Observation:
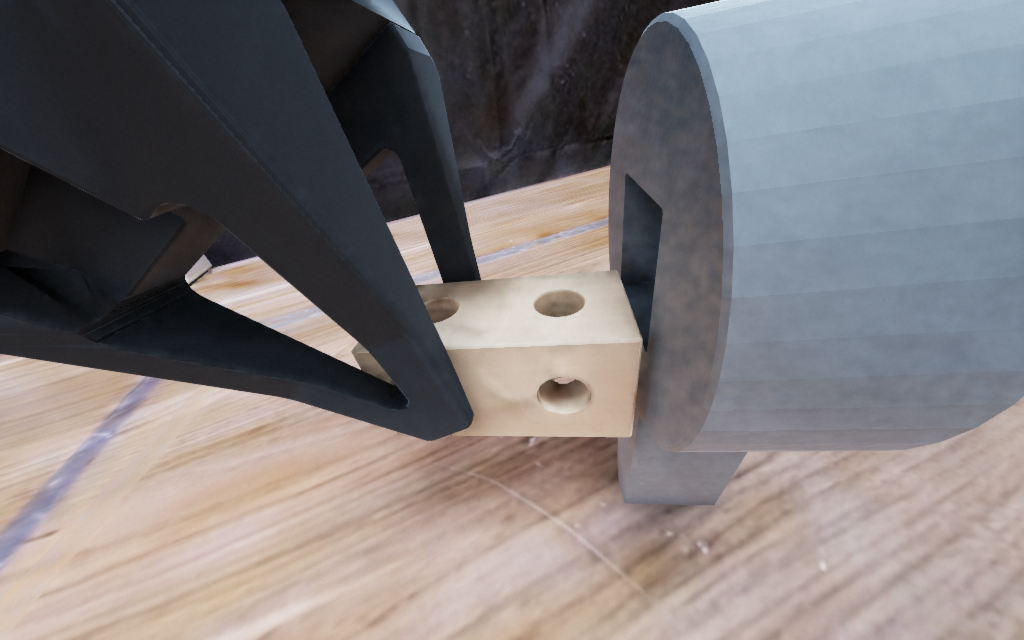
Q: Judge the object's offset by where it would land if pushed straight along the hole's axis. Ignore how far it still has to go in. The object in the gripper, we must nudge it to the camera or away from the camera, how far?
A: To the camera, 4.6 mm.
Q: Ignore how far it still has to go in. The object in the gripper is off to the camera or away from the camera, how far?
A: Away from the camera, 4.6 mm.
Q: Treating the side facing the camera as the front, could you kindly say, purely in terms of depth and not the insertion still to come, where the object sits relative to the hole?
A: Behind it
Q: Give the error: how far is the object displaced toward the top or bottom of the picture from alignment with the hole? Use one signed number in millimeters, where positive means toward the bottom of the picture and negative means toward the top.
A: +21.6 mm
